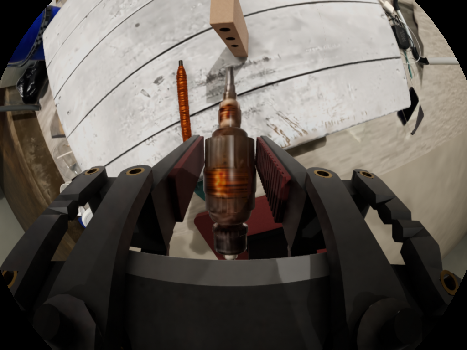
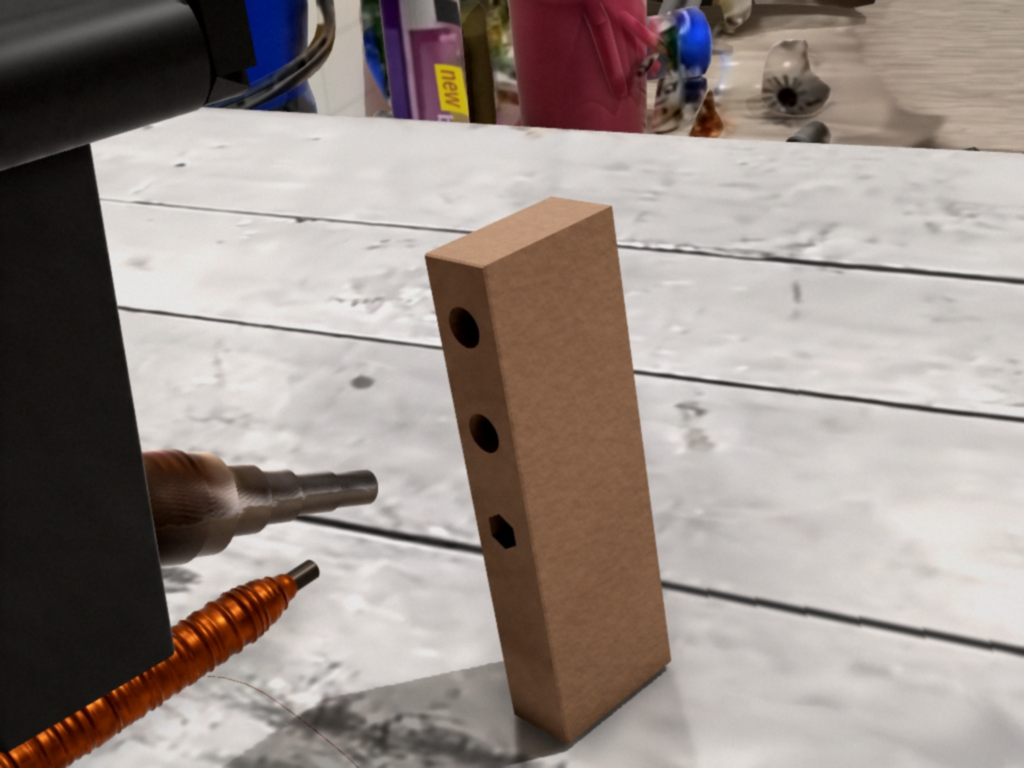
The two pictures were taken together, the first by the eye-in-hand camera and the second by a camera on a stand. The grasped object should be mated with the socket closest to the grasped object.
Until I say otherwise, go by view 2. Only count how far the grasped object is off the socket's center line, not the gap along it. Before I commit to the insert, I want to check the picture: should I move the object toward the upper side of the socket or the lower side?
Move it toward the lower side in the picture.

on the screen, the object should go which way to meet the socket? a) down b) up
a

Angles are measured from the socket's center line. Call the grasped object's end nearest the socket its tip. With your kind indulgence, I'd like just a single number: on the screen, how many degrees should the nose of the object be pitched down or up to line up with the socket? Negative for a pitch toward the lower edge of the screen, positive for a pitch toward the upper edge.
+17°

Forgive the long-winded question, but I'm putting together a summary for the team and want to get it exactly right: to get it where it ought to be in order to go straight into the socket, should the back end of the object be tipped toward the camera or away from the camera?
Away

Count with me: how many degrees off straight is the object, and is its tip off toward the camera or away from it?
18 degrees, away from the camera.

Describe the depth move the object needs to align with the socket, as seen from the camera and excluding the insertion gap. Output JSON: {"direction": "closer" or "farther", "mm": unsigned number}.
{"direction": "farther", "mm": 1.8}

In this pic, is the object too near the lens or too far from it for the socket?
Too near
